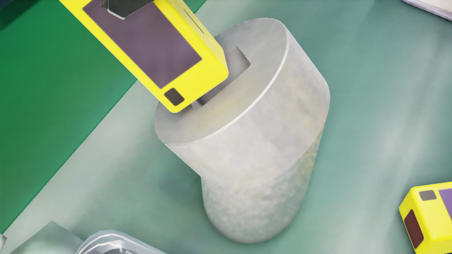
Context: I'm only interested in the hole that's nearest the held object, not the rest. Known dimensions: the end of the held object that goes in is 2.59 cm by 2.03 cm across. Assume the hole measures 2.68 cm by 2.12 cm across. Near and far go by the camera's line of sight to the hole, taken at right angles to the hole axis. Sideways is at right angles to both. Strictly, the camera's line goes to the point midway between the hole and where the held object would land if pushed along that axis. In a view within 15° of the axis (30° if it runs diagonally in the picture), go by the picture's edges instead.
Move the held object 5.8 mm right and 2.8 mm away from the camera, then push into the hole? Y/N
No. Twist the held object 9° counterclockwise, as seen from its tail end. Then make that move, and guide it straight in.

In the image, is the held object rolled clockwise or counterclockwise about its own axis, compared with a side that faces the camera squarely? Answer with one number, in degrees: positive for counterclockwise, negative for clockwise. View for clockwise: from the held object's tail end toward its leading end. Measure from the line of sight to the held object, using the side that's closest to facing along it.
-16

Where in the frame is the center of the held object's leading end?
[200, 83]

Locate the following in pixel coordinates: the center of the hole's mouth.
[216, 77]

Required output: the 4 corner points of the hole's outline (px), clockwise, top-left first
[184, 88], [236, 44], [251, 65], [194, 112]

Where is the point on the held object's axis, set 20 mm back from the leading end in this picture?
[165, 44]

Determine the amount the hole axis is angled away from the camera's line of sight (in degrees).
63

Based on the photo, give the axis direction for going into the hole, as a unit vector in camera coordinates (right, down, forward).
[0.59, 0.61, 0.53]

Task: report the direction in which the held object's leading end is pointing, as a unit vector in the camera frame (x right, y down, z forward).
[0.58, 0.63, 0.52]

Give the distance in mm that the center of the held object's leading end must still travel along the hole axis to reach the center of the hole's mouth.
4.1 mm

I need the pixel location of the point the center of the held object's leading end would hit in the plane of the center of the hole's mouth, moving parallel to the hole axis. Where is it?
[207, 90]

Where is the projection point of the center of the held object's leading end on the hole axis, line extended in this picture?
[209, 70]
